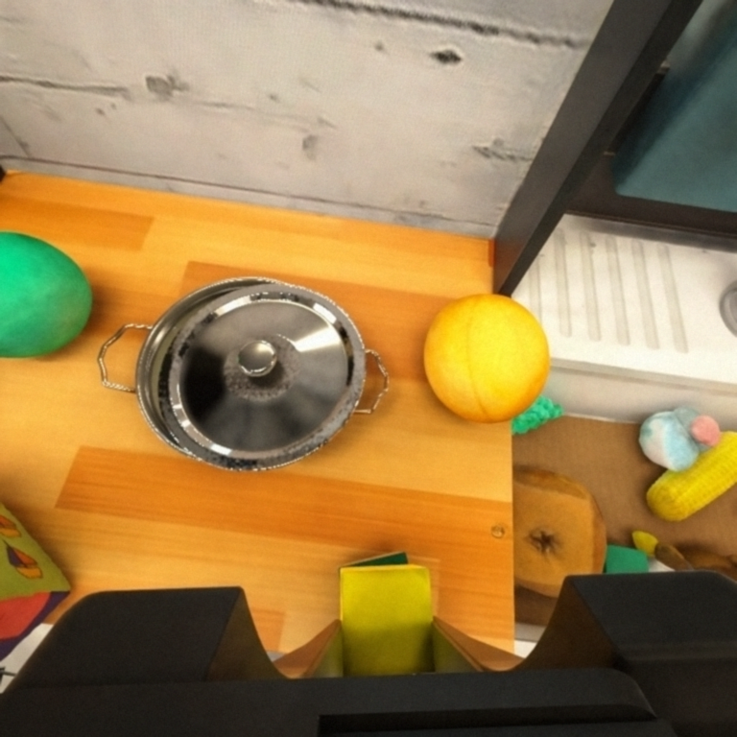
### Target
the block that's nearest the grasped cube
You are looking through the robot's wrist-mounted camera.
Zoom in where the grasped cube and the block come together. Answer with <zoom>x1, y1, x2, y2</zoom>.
<zoom>230, 480, 460, 710</zoom>
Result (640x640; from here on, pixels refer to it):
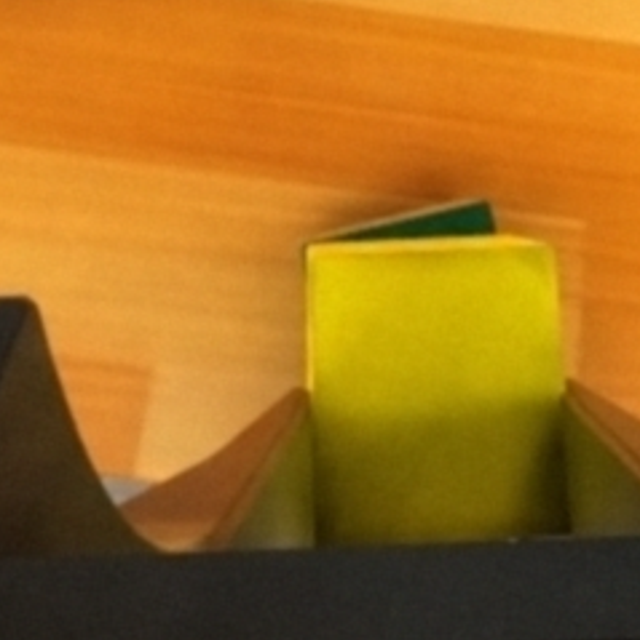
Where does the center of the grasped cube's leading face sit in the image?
[415, 357]
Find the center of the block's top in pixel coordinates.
[417, 329]
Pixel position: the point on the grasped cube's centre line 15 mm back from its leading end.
[427, 374]
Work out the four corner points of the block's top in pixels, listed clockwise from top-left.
[299, 241], [492, 198], [540, 420], [335, 472]
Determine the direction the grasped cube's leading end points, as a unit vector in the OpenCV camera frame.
[-0.08, 0.39, 0.92]
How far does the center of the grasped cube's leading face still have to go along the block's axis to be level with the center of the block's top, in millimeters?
Hard to tell from nearly end-on: roughly 0 to 12 mm. A side view would help.
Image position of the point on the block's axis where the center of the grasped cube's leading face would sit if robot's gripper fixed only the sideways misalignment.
[421, 333]
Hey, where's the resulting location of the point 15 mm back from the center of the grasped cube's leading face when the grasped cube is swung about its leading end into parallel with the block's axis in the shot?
[426, 373]
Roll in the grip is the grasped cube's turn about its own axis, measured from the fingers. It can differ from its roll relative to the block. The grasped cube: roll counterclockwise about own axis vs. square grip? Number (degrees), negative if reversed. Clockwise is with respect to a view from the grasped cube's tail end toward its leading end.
0.4
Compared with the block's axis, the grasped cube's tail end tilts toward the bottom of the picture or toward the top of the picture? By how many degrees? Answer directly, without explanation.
0.5° down
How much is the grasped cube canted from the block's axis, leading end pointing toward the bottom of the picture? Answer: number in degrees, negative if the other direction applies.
-0.5
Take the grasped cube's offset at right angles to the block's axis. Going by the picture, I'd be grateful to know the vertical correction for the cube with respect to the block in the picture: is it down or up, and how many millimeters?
Up, 3 mm
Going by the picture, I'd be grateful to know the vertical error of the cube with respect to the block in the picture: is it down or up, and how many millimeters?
Down, 3 mm
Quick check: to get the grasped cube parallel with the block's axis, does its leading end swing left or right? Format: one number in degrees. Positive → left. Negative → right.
-0.7
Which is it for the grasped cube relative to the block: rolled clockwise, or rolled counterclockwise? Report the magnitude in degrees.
9.1° clockwise
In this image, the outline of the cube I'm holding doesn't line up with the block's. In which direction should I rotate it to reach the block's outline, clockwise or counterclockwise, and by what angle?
Counterclockwise, 9.1°.
